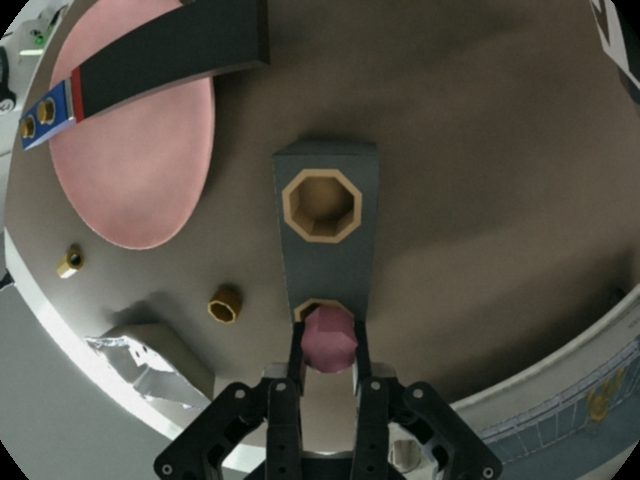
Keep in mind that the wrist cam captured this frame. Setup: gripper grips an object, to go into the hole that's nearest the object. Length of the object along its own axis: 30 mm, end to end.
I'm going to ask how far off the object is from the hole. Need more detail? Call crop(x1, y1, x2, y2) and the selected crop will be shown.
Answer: crop(280, 270, 400, 390)
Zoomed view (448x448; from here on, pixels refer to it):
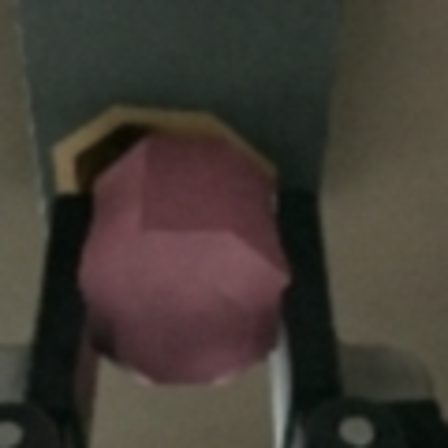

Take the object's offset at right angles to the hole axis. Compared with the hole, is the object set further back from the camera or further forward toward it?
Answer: Further forward

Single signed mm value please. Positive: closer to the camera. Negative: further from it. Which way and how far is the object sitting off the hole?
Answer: 2.5

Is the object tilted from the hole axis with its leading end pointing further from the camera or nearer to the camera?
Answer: Further

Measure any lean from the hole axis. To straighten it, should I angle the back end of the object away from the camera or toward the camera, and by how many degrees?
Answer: Away from the camera, 15 degrees

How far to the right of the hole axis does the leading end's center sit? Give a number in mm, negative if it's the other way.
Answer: +3.9

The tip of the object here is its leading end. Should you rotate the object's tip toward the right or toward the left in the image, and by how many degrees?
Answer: Toward the right, 5°
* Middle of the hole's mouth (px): [164, 190]
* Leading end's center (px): [185, 211]
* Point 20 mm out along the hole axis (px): [145, 286]
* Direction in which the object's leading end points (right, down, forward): [0.04, -0.26, 0.96]
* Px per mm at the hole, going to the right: 6.1
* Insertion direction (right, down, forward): [0.15, -0.49, 0.86]
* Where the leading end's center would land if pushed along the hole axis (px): [189, 184]
